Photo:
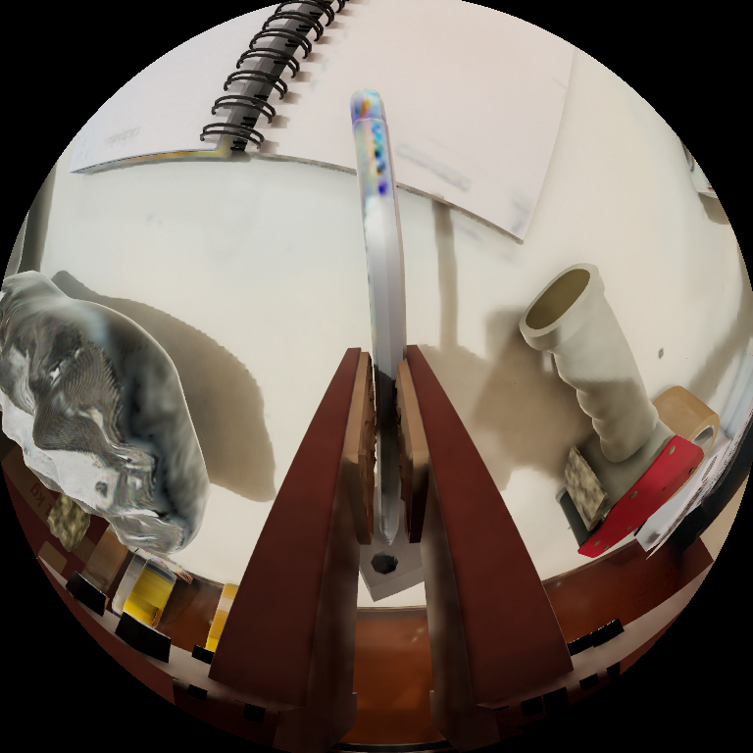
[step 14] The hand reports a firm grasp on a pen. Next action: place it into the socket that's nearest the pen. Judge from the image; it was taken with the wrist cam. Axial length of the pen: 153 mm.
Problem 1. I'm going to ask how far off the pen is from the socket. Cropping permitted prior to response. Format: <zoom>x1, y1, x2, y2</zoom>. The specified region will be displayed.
<zoom>350, 500, 450, 600</zoom>
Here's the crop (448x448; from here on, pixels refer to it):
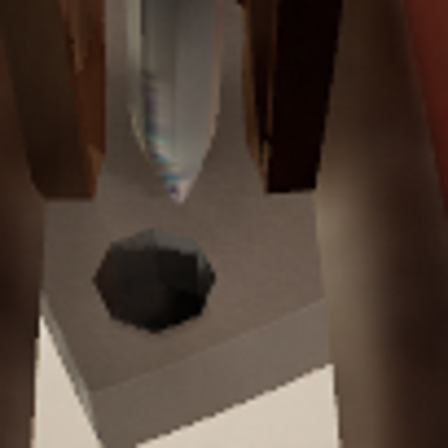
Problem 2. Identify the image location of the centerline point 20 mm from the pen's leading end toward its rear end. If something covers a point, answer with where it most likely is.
(174, 97)
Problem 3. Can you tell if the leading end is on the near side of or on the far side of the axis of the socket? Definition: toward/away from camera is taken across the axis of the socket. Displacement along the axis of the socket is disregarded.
Far side
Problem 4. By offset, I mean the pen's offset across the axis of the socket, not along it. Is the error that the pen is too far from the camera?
Yes
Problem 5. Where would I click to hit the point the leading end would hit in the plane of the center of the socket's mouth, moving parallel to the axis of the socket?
(178, 203)
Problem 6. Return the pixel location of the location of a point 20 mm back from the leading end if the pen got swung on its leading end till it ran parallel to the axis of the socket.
(173, 98)
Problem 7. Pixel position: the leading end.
(178, 199)
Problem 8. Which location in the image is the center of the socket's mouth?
(154, 279)
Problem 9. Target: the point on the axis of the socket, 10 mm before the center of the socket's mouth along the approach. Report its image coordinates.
(150, 238)
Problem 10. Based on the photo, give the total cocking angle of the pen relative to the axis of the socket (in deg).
0
